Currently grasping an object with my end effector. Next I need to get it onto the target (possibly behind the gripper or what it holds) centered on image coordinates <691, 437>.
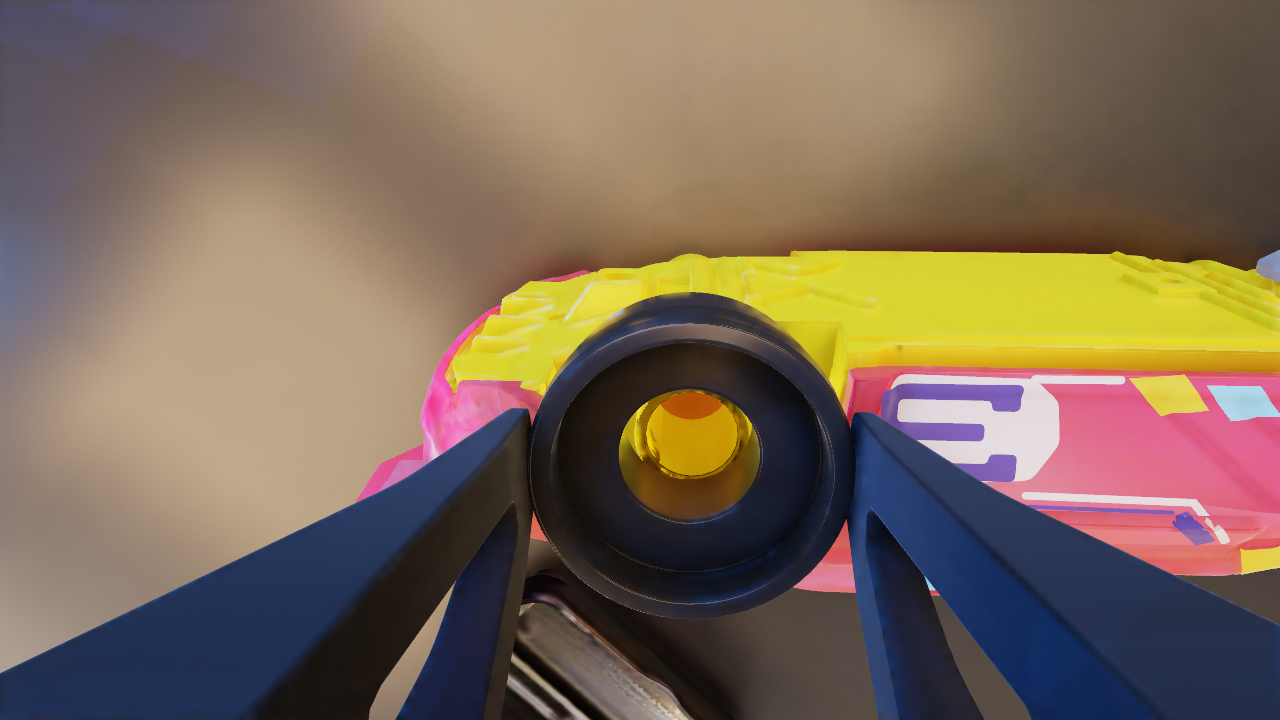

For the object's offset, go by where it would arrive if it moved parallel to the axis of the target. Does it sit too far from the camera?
No.

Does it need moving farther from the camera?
Yes.

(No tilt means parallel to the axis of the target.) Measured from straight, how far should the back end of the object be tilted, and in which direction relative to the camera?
2°, away from the camera

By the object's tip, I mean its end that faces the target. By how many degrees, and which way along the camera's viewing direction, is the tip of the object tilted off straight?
2° away from the camera
